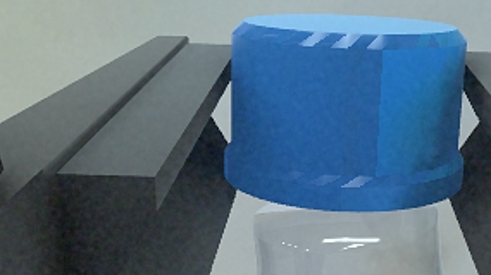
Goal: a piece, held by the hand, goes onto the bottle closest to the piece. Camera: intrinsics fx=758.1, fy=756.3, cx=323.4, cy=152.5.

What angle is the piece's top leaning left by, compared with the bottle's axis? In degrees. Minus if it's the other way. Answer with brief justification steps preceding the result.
Leading end at x=343, y=173
20 mm back along its center line: x=349, y=29
If it were straight, that would be at x=332, y=29
The difference has a component of 16.7 px right
At about 7.54 px/mm, that's 16.7 / 7.54 = 2.2 mm
Its top leans asin(2.2 / 20) = 6° that way, so its leading end points left
Final answer: -6
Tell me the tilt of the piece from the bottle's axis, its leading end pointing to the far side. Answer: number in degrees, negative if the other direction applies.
1
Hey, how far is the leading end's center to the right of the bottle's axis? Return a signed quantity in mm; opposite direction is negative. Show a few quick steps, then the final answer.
Leading end at x=343, y=173, bottle at x=344, y=212
Gap along the axis ≈ 5.5 mm
Pushed straight on, it lands at x=345, y=211
Its miss has a component of 1.2 px right
Scale that way ≈ 7.11 px/mm
Offset = 1.2 / 7.11 = 0.2 mm
Final answer: 0.2
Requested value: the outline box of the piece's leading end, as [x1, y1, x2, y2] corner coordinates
[224, 144, 462, 213]
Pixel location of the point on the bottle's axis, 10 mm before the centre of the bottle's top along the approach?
x=339, y=143
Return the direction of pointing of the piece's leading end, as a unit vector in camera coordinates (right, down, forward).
[-0.03, 0.97, 0.26]
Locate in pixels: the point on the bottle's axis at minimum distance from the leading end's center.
x=341, y=175
